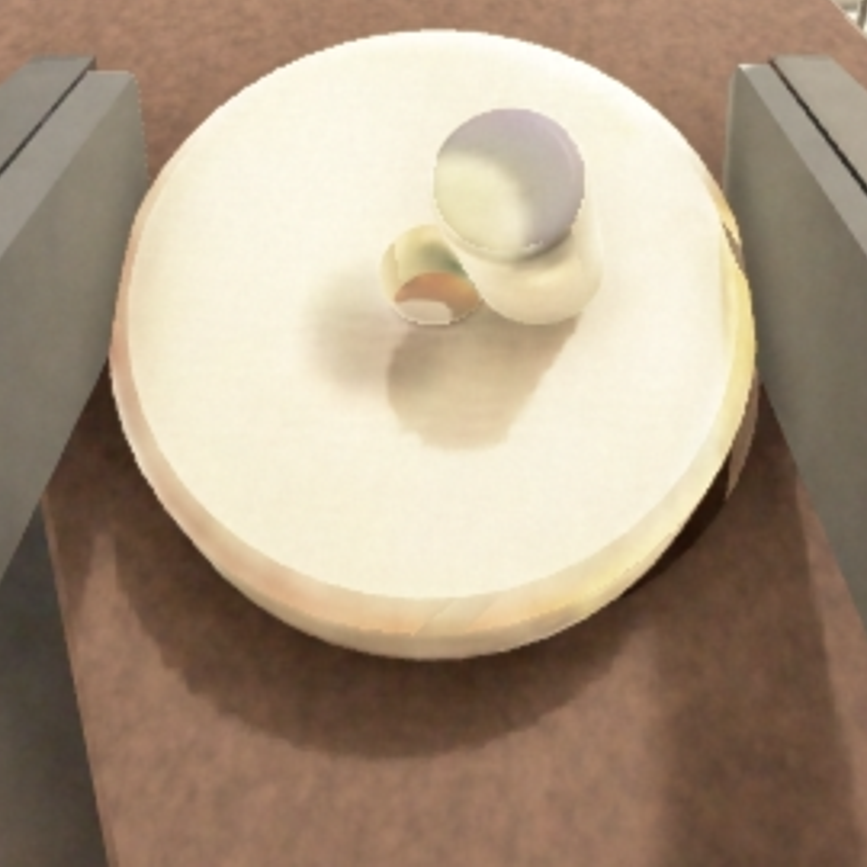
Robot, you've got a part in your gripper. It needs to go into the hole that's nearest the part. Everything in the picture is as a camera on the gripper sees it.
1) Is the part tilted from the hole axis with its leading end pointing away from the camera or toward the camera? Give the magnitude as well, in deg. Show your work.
If it were straight, the part would be seen about 29° from end-on
It's seen about 22° from end-on
Its back end leans 29 - 22 = 7° toward the camera, so its leading end points away from the camera
Final answer: away, 7°
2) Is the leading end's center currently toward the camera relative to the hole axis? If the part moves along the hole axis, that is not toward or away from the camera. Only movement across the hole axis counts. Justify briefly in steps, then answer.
Leading end at (437, 347), hole at (483, 341)
Gap along the axis ≈ 5.2 mm
Pushed straight in, it lands at (440, 380)
Its miss has a component of 36.9 px toward the camera
Scale that way ≈ 11.87 px/mm
Offset = 36.9 / 11.87 = 3.1 mm
Final answer: yes
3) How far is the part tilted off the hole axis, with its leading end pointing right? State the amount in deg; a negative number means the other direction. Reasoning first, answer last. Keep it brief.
Leading end at (437, 347)
20 mm back along its center line: (432, 213)
If it were straight, that would be at (425, 179)
The difference has a component of 6.3 px right
At about 17.29 px/mm, that's 6.3 / 17.29 = 0.4 mm
Its back end leans asin(0.4 / 20) = 1° that way, so its leading end points left
Final answer: -1
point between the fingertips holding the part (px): (435, 163)
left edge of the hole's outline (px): (210, 354)
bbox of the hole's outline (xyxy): [209, 132, 756, 632]
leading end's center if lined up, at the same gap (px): (483, 307)
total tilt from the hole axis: 7°
